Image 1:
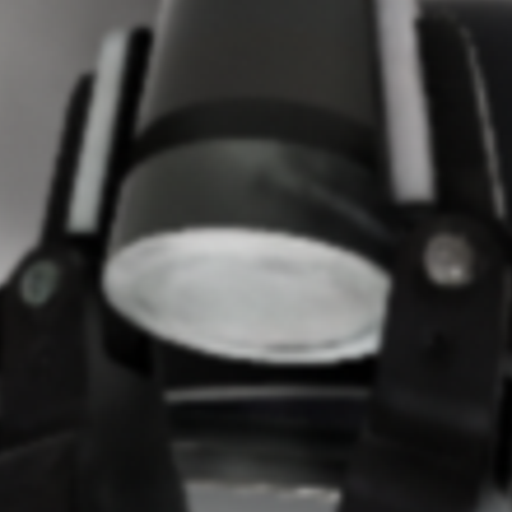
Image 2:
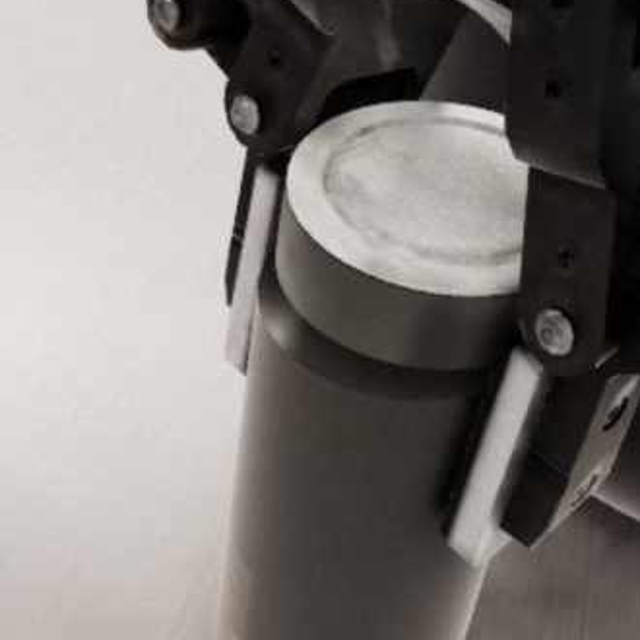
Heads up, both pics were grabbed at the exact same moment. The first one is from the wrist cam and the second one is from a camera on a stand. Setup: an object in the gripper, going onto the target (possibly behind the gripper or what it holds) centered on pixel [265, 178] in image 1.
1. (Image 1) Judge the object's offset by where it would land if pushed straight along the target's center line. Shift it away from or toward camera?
Toward
